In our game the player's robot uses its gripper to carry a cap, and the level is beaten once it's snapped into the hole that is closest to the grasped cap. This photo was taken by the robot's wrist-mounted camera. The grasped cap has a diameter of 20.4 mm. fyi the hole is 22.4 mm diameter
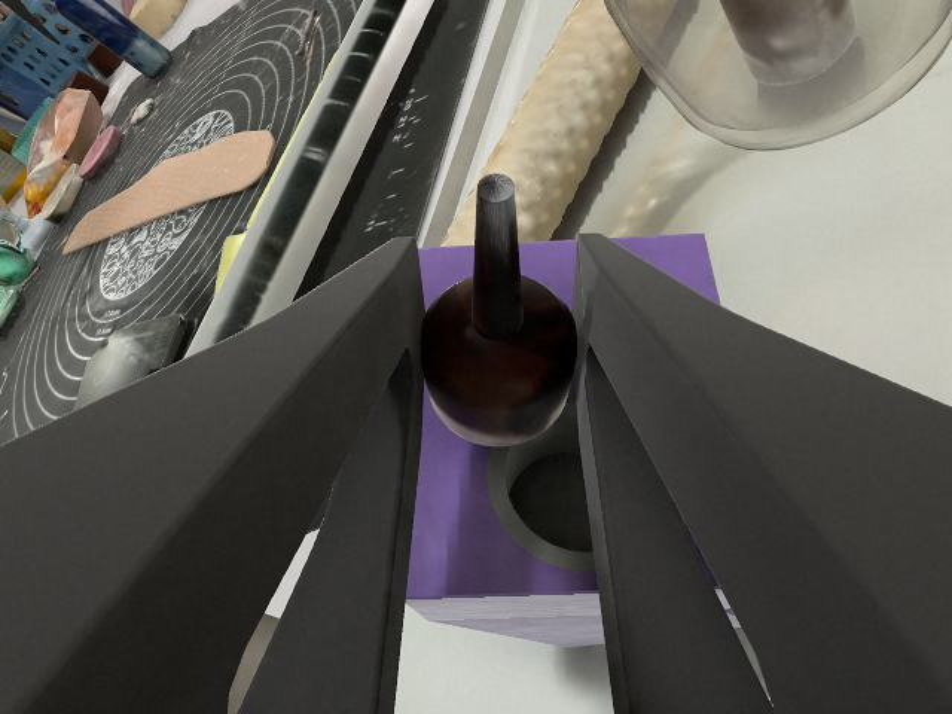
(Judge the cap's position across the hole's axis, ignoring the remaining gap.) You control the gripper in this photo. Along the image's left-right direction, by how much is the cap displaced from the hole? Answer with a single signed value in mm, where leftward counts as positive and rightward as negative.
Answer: +13 mm
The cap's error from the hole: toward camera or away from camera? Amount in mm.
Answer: Away from camera, 10 mm.
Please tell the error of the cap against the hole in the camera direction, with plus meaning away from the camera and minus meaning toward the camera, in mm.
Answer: +10 mm
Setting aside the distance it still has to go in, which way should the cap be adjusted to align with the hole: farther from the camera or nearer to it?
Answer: Nearer
